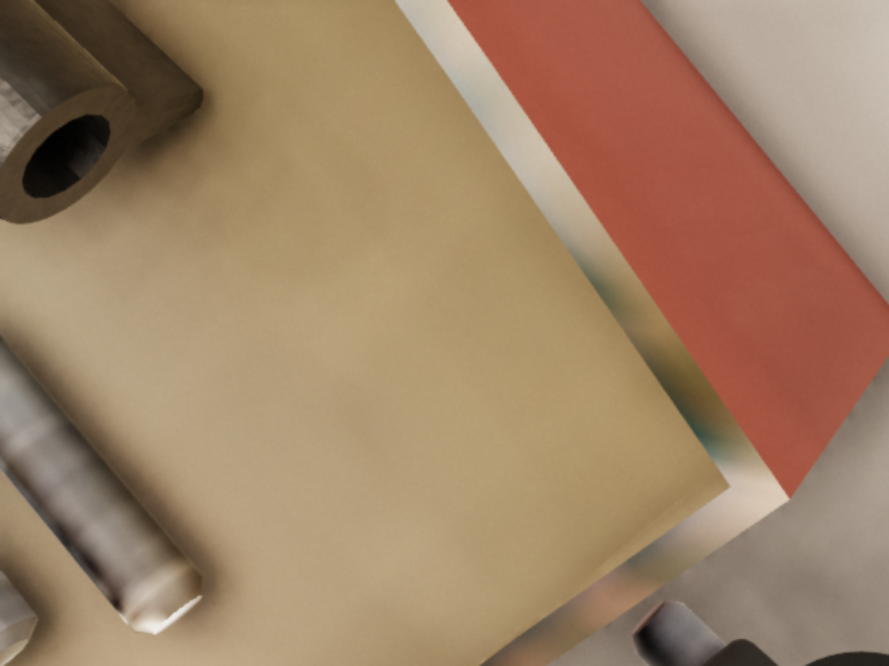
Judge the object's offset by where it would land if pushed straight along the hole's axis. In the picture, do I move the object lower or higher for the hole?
Move it lower in the picture.
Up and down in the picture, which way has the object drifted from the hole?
Up
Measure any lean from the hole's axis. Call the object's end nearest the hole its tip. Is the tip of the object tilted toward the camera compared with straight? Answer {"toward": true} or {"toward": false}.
{"toward": true}
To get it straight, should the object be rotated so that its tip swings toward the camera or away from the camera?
Away from the camera
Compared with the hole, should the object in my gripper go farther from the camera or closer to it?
It should go farther from the camera.
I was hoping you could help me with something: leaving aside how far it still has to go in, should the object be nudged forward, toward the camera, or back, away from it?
back
